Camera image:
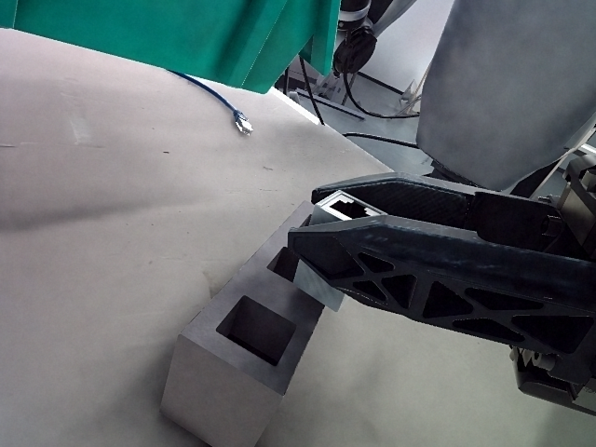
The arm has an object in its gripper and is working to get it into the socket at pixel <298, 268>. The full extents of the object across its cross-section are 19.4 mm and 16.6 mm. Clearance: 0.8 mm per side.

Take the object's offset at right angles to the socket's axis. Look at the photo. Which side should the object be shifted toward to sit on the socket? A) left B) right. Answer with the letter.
A
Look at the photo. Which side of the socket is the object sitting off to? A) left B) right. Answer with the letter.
B
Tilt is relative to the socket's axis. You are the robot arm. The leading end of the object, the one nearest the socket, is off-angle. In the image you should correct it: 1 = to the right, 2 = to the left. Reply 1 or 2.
2
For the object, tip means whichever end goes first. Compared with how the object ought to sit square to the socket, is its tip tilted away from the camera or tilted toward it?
Away from the camera
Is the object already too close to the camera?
Yes
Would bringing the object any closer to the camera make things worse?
Yes
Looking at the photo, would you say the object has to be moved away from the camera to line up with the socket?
Yes
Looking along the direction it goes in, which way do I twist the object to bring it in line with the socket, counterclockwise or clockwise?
Twist it 13° counterclockwise.
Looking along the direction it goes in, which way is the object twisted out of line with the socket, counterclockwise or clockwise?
It's twisted 13° clockwise out of line.
